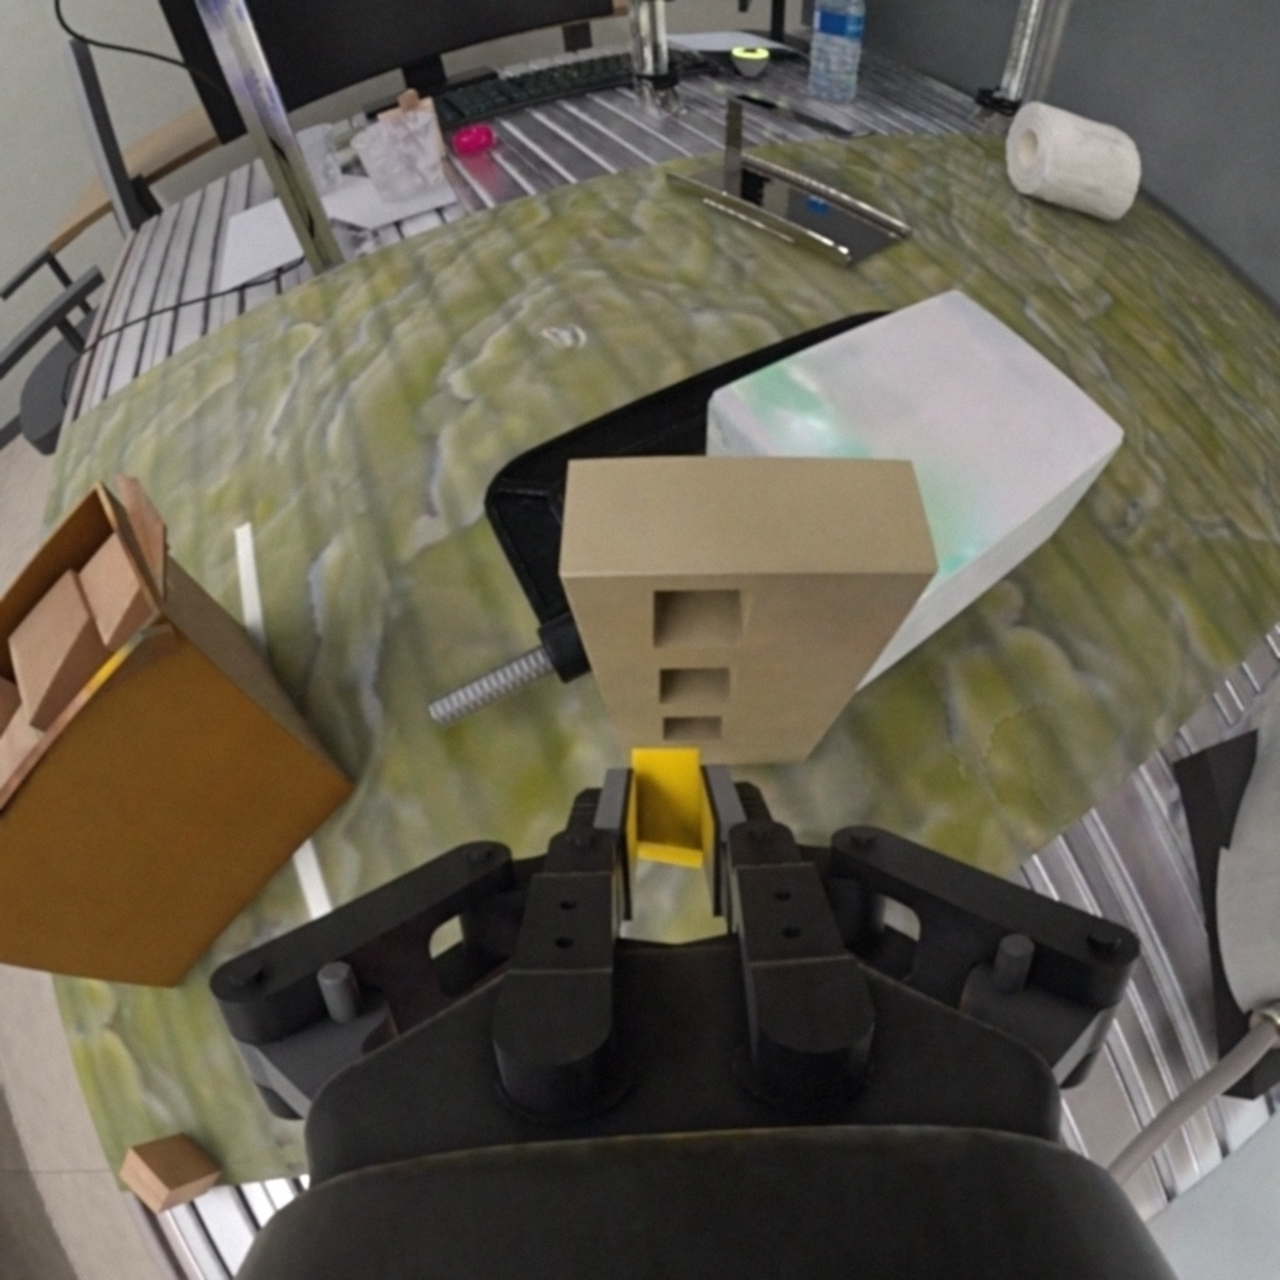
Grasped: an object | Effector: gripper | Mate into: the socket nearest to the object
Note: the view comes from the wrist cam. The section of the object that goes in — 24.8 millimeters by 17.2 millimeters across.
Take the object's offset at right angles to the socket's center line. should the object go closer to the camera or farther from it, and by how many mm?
closer to the camera, 4 mm

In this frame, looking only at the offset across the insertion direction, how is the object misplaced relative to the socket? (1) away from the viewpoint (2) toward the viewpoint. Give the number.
1

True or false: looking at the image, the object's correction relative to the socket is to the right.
True

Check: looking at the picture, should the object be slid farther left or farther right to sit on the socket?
Farther right

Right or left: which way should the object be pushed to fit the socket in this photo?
It should be pushed to the right.

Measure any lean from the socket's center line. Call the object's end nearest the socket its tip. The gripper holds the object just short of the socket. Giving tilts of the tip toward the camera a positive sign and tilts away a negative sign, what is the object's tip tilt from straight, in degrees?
-5.5°

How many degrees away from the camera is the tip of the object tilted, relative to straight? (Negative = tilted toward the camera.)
5.5°

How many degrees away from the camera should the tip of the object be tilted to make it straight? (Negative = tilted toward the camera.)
-5.5°
